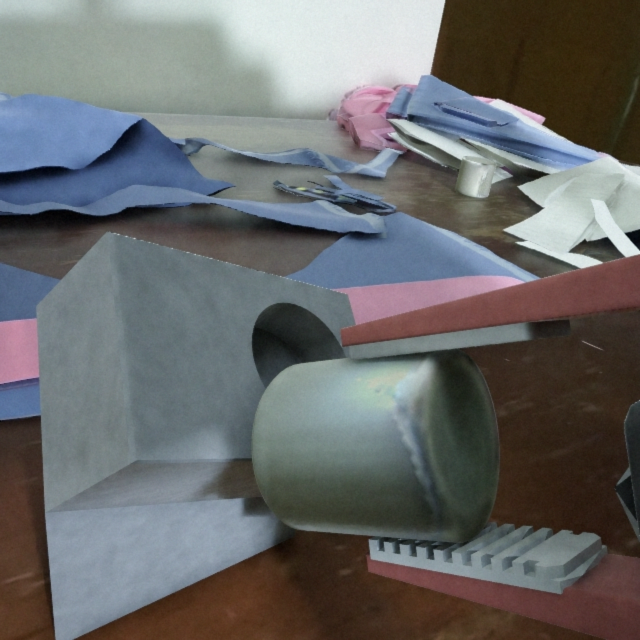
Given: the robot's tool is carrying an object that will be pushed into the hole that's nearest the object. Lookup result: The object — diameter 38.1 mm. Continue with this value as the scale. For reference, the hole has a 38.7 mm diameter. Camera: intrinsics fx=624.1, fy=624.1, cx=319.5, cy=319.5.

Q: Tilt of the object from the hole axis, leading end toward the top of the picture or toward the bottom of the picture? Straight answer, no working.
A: Up
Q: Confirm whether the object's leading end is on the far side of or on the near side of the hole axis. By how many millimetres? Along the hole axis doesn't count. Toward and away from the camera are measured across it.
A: 28.0 mm to the near side
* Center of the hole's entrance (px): (305, 363)
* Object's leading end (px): (303, 444)
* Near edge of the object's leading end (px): (251, 477)
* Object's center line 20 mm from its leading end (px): (375, 443)
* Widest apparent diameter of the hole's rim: 136 px
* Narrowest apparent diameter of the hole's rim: 86 px
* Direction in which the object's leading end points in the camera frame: [-0.80, 0.13, 0.59]
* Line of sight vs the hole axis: 50.8 deg
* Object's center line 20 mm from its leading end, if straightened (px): (365, 416)
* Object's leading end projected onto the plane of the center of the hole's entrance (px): (273, 458)
